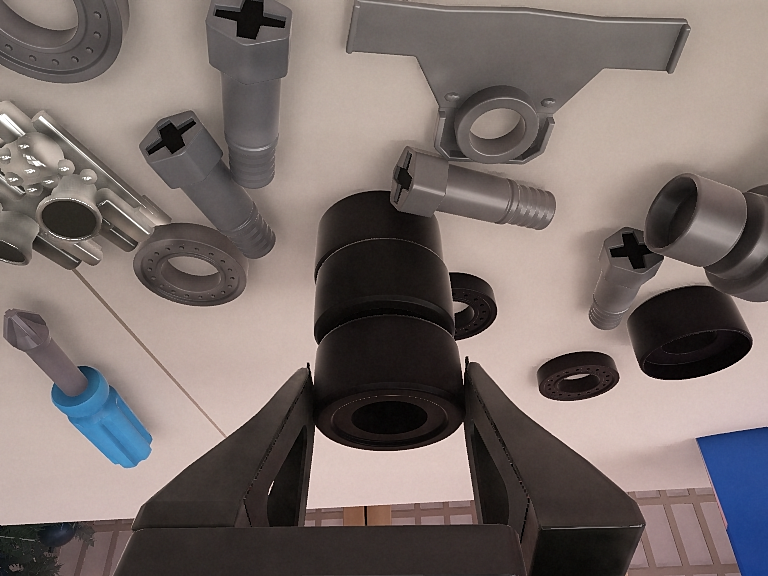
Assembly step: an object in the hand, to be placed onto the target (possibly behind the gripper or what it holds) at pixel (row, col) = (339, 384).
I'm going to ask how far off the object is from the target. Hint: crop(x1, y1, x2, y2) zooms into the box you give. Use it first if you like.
crop(210, 230, 500, 520)
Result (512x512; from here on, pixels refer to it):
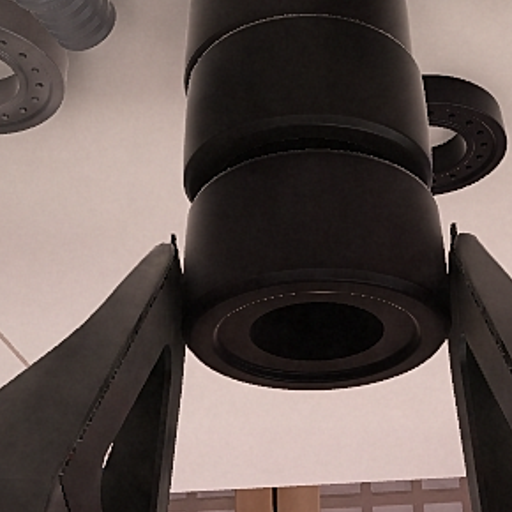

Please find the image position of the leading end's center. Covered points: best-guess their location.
(313, 220)

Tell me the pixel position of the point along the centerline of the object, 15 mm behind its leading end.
(315, 295)

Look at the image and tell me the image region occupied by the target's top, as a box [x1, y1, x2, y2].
[187, 121, 431, 251]

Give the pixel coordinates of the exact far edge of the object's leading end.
(314, 279)

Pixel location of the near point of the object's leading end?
(311, 146)

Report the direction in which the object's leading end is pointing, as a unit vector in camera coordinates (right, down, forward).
[-0.02, -0.78, 0.62]

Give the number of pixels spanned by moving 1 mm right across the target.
5.6

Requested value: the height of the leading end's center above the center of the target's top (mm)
3.4 mm

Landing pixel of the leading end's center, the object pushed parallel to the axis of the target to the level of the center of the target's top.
(312, 203)

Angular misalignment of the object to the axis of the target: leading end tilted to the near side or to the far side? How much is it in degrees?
Far side, 1.8°

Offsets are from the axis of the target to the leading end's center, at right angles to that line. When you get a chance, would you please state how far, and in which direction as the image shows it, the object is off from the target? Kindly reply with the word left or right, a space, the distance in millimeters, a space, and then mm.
right 0.8 mm

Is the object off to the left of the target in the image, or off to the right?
It's off to the right.

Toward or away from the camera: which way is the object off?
Away from the camera

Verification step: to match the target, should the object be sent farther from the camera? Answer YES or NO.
NO

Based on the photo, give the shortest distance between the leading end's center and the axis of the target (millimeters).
3.8 mm
